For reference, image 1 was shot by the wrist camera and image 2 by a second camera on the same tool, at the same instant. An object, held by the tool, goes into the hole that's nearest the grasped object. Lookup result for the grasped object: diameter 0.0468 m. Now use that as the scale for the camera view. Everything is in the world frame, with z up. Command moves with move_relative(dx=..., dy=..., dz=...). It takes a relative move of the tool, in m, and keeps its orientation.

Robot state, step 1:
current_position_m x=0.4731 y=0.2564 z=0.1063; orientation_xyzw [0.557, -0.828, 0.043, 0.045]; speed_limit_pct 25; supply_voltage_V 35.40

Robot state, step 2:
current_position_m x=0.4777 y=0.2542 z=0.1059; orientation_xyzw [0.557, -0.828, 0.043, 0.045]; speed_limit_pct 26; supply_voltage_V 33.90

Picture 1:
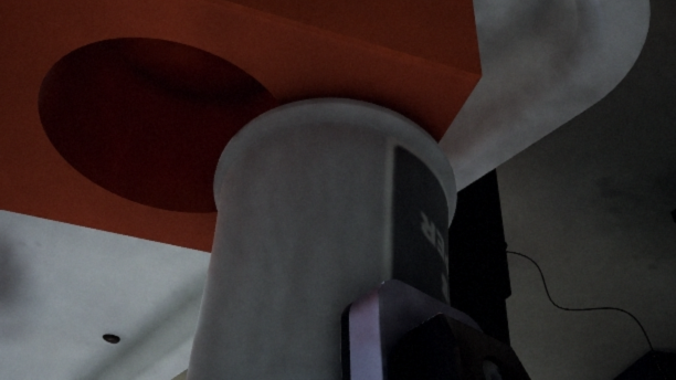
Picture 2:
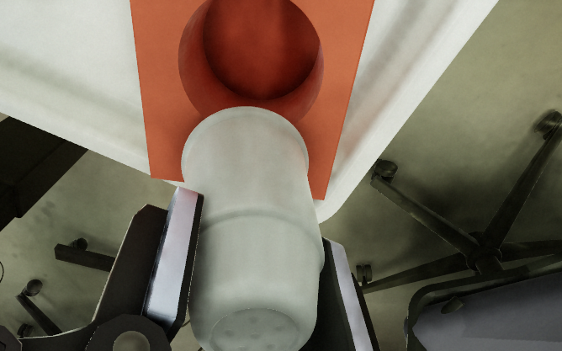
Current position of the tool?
x=0.4777 y=0.2542 z=0.1059

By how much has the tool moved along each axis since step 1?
x=0.0046 y=-0.0022 z=-0.0004

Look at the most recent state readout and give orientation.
[0.557, -0.828, 0.043, 0.045]
